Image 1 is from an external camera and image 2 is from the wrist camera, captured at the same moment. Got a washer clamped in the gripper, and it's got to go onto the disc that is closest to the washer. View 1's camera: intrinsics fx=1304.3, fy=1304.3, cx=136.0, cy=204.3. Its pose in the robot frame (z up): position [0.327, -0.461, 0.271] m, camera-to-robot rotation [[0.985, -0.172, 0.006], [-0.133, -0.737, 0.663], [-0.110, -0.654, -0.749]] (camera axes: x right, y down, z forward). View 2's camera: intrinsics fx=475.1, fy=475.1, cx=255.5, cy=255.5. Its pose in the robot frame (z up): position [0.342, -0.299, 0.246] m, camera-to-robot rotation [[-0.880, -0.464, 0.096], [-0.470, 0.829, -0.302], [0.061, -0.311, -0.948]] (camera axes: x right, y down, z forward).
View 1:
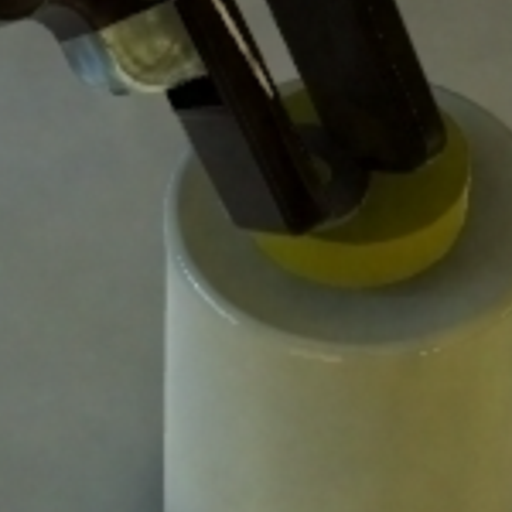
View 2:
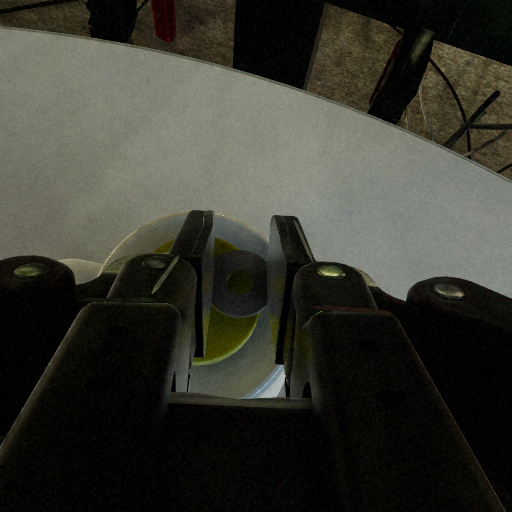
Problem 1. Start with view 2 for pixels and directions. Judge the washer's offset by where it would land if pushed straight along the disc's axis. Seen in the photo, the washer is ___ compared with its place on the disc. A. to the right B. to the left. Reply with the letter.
A

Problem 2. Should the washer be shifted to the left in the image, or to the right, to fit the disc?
It should be shifted to the left.

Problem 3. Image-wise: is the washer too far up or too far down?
Too far up

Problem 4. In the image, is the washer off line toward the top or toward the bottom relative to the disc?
Toward the top
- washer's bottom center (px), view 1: [306, 180]
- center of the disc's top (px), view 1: [354, 156]
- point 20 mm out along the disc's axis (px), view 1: [356, 64]
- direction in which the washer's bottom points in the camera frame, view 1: [0.04, 0.58, 0.82]
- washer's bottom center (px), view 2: [239, 284]
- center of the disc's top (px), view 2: [196, 295]
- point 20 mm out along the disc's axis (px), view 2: [192, 275]
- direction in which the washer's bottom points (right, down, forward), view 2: [-0.07, 0.43, 0.90]
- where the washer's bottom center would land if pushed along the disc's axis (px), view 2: [238, 288]
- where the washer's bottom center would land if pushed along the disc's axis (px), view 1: [306, 199]

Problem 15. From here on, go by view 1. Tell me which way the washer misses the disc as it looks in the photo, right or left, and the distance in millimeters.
Left, 7.4 millimeters

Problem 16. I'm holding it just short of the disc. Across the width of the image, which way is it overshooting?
To the left.

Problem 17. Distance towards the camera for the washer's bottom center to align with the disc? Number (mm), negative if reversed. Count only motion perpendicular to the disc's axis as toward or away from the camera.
-9.2

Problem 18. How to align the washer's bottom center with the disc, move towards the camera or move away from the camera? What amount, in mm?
away, 9.2 mm
